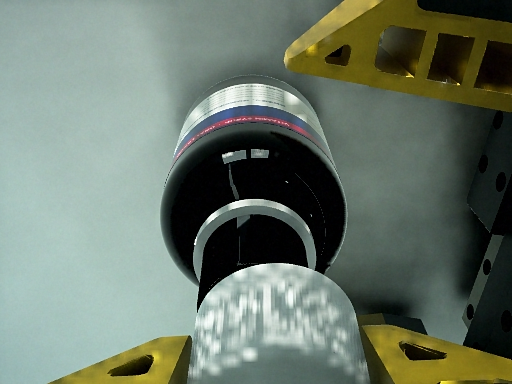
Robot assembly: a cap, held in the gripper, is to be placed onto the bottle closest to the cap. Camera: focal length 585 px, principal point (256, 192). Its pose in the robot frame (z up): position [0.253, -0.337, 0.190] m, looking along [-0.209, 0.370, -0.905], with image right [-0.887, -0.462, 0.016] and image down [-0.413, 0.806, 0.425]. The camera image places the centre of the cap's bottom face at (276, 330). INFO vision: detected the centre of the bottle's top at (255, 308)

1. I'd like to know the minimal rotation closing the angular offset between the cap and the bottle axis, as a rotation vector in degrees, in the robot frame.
[2, -1, 0]
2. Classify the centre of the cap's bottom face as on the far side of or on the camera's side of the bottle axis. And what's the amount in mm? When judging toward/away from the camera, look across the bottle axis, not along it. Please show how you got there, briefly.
Leading end at (276, 330), bottle at (255, 308)
Gap along the axis ≈ 14.1 mm
Pushed straight on, it lands at (272, 283)
Its miss has a component of 25.0 px towards the camera
Scale that way ≈ 4.27 px/mm
Offset = 25.0 / 4.27 = 5.9 mm
=> camera's side, 5.9 mm
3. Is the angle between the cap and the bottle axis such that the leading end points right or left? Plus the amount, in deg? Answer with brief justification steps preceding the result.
Leading end at (276, 330)
10 mm back along its center line: (277, 372)
If it were straight, that would be at (279, 371)
The difference has a component of 1.5 px left
At about 6.46 px/mm, that's 1.5 / 6.46 = 0.2 mm
Its back end leans asin(0.2 / 10) = 1° that way, so its leading end points right
=> right, 1°
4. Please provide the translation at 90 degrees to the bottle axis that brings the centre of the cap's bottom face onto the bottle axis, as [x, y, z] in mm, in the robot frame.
[0.1, 6.8, 0.0]
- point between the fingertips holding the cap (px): (276, 356)
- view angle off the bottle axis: 36°
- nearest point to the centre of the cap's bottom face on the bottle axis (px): (257, 357)
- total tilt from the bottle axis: 2°
